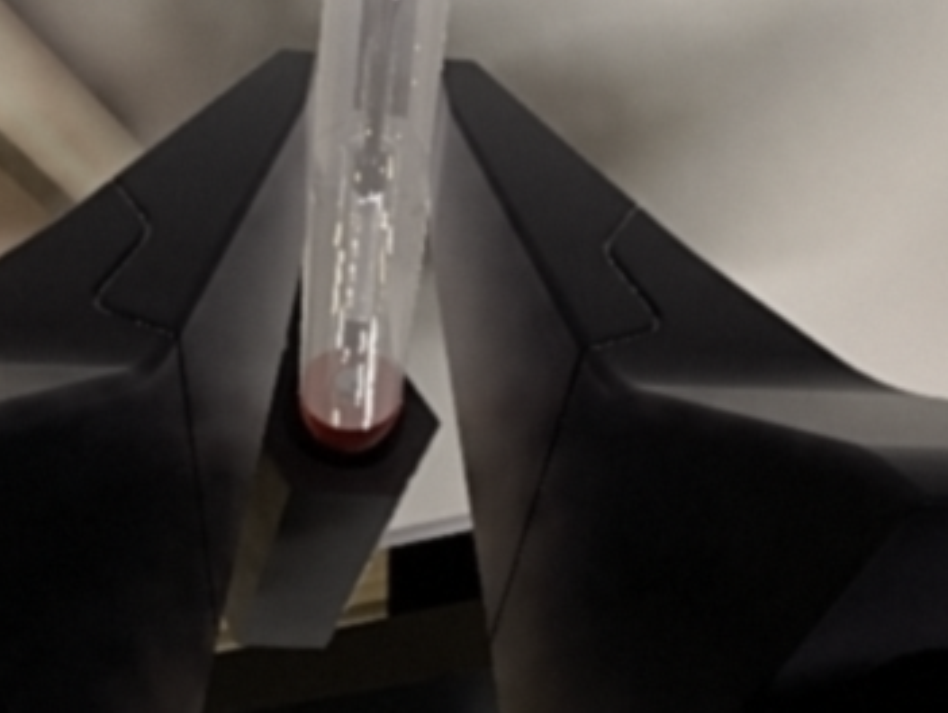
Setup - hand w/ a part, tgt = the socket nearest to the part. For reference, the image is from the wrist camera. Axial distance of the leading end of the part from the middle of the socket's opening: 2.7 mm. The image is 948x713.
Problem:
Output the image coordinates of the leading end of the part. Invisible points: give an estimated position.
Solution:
(348, 421)
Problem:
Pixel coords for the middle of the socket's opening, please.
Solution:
(343, 412)
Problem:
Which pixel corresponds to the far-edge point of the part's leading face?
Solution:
(360, 389)
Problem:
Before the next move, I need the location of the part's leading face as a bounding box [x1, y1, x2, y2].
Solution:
[307, 387, 388, 456]
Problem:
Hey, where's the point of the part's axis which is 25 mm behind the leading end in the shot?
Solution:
(358, 310)
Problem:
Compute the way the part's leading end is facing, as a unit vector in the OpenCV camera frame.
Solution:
[-0.10, 0.76, 0.65]
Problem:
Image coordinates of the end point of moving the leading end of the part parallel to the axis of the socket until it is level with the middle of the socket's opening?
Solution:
(344, 431)
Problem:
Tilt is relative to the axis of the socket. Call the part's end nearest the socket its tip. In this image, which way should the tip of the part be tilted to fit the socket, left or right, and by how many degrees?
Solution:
Left, 9.7 degrees
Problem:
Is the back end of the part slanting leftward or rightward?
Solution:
It slants leftward.
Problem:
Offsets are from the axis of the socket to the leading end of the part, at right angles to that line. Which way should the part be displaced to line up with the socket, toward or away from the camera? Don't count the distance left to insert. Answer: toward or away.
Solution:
away
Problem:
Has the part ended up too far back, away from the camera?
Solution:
No
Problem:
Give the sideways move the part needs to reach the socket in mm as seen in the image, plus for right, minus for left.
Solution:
-1.2 mm
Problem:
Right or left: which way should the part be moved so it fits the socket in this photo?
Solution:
left
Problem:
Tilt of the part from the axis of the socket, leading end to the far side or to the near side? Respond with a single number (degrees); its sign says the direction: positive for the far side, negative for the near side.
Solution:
2.6
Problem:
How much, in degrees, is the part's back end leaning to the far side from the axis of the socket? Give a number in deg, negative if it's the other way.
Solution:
-2.6
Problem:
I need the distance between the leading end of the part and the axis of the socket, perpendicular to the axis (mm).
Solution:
3.4
